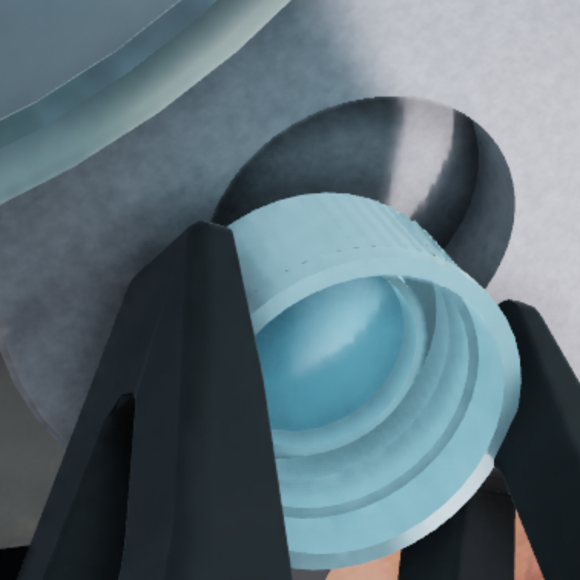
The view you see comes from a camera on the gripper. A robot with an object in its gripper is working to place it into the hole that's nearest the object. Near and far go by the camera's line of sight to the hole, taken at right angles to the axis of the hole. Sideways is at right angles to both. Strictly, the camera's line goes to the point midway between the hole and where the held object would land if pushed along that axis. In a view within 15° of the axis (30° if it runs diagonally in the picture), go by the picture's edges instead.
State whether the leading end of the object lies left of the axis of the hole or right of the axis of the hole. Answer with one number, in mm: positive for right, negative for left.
-9.4
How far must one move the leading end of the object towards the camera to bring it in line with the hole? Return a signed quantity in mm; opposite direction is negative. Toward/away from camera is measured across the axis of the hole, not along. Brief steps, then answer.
Leading end at (302, 329), hole at (364, 240)
Gap along the axis ≈ 3.2 mm
Pushed straight in, it lands at (293, 309)
Its miss has a component of 27.7 px away from the camera
Scale that way ≈ 7.86 px/mm
Offset = 27.7 / 7.86 = 3.5 mm
=> +3.5
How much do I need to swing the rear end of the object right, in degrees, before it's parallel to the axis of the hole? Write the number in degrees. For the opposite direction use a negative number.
-5
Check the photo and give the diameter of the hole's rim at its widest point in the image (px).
327 px
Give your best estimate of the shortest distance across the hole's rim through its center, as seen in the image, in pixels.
256 px
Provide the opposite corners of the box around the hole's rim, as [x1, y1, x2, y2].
[204, 96, 514, 372]
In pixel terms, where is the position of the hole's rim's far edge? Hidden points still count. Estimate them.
(418, 349)
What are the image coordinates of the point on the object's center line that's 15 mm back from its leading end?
(356, 412)
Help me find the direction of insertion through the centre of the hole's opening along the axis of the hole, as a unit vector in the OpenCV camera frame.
[-0.30, -0.44, 0.85]
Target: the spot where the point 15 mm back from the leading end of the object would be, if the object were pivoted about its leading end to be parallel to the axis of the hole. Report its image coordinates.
(349, 430)
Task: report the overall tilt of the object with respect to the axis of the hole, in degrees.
7°
